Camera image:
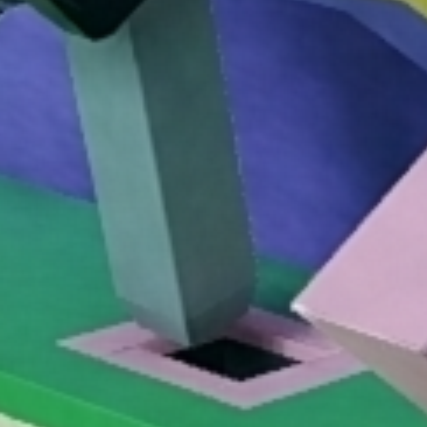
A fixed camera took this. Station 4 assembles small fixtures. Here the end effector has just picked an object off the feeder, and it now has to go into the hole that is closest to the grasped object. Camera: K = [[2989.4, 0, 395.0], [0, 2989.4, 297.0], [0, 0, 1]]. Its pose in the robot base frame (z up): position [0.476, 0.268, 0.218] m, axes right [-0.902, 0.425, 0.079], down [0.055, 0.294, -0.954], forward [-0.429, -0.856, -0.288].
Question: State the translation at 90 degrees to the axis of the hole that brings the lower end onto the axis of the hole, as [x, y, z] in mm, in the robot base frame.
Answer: [-2.5, 4.1, 0.0]
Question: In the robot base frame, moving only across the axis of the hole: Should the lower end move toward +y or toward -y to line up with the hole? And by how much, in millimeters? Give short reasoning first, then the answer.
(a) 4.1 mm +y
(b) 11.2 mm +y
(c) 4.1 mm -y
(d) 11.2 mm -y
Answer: Move to the right ≈ 3.9 mm, along [-0.92, 0.39, 0.00]
Move away from the viewer ≈ -2.8 mm, along [-0.39, -0.92, 0.00]
y: 3.9 × 0.39 + -2.8 × -0.92 = 4.1 mm
Final answer: a
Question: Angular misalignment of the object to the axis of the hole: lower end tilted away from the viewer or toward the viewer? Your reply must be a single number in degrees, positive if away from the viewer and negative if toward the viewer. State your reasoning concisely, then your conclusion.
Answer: If it were straight, the object would be seen about 73° from end-on
It's seen about 60° from end-on
Its rear end leans 73 - 60 = 13° toward the viewer, so its lower end points away from the viewer
Final answer: 13
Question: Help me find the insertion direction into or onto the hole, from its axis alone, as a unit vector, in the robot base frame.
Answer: [0.00, 0.00, -1.00]
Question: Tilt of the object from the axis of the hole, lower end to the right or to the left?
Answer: Right
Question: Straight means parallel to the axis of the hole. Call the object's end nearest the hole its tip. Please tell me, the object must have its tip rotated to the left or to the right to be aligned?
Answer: To the left.
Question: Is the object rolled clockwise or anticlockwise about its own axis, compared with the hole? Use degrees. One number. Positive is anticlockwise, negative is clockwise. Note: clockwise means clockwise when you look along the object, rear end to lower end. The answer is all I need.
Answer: -5
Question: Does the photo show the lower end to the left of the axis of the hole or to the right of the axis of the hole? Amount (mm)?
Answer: Left, 3.9 mm
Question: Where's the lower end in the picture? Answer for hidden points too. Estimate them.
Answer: (194, 321)
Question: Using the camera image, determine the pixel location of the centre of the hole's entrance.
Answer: (232, 349)
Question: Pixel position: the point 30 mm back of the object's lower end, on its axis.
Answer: (141, 40)
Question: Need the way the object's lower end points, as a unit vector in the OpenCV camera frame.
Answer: [0.13, 0.85, 0.51]
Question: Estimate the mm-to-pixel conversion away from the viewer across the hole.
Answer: 3.2
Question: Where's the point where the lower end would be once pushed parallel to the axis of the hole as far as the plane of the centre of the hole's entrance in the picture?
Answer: (193, 338)
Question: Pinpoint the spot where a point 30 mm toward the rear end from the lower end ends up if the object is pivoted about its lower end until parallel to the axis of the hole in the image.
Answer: (213, 13)
